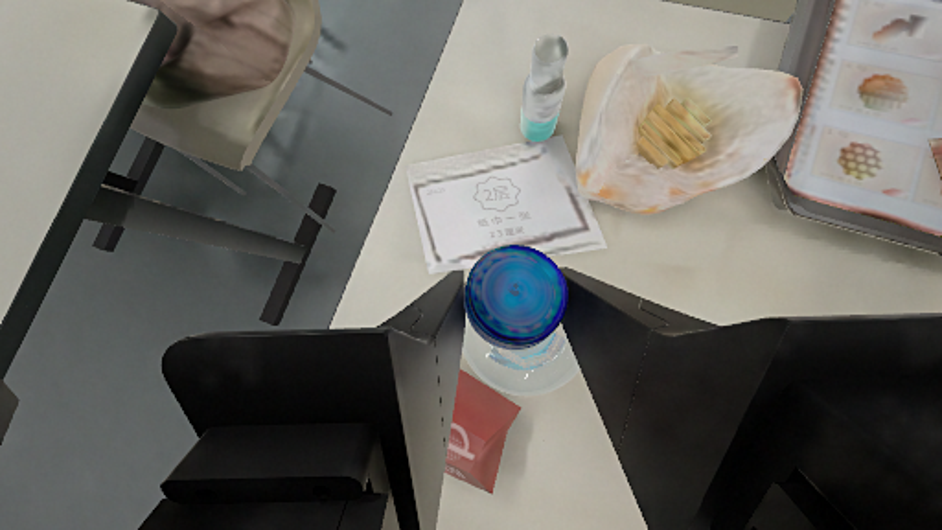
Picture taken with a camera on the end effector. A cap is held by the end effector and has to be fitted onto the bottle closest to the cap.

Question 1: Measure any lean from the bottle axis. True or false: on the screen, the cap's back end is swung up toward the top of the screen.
True

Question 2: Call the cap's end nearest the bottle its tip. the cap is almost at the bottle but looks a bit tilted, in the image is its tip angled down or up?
its tip is angled down.

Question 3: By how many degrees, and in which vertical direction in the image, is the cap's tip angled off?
12° down

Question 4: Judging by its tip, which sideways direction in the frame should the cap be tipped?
Right

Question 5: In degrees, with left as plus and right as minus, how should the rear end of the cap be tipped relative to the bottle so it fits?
+6°

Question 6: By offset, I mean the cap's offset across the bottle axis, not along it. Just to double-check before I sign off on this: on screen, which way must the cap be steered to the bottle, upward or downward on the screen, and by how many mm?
Downward, 10.5 mm

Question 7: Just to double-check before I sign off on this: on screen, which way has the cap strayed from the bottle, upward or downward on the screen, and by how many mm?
Upward, 10.5 mm

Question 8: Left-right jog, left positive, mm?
-6.3 mm

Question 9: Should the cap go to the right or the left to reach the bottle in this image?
The right

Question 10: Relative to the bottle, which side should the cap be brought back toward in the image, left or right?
Right
